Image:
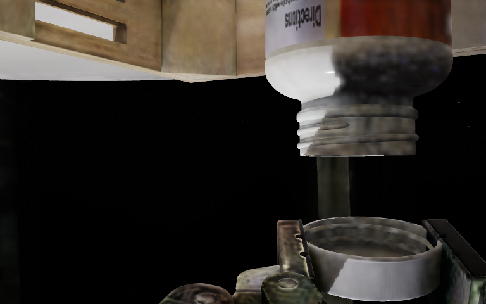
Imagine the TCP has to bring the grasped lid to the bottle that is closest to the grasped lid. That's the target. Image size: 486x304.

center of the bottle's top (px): (356, 155)
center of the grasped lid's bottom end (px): (367, 234)
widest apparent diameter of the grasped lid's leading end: 146 px
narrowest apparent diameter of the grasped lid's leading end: 42 px
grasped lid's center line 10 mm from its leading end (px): (367, 268)
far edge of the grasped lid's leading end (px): (367, 216)
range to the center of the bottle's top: 17.2 cm
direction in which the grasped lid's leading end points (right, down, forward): [-0.01, -0.99, -0.15]
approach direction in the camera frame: [-0.01, -1.00, 0.03]
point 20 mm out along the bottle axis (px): (357, 220)
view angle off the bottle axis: 89°
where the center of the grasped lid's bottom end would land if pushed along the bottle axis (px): (367, 154)
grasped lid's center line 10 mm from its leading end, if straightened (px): (368, 270)
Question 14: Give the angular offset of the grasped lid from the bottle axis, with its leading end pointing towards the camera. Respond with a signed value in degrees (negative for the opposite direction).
10
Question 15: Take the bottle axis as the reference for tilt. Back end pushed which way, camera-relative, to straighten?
Toward the camera.
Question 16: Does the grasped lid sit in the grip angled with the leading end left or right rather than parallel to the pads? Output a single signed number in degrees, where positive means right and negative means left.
0
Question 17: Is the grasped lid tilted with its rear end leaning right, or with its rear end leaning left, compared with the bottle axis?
left
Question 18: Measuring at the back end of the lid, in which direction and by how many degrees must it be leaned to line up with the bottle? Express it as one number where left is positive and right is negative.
-2°
